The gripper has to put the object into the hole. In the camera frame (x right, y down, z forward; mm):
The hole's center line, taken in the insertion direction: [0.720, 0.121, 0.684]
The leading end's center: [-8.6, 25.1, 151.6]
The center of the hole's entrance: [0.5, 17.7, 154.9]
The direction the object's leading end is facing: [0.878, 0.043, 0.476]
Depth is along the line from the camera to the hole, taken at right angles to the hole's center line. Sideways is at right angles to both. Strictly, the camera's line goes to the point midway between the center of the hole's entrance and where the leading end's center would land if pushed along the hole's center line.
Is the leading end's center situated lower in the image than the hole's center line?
yes

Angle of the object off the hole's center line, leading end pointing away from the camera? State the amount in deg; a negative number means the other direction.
-15

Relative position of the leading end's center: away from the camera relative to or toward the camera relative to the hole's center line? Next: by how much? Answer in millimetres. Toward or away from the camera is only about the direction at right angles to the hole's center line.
away, 4.5 mm

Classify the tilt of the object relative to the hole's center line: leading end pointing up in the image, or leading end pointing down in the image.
up
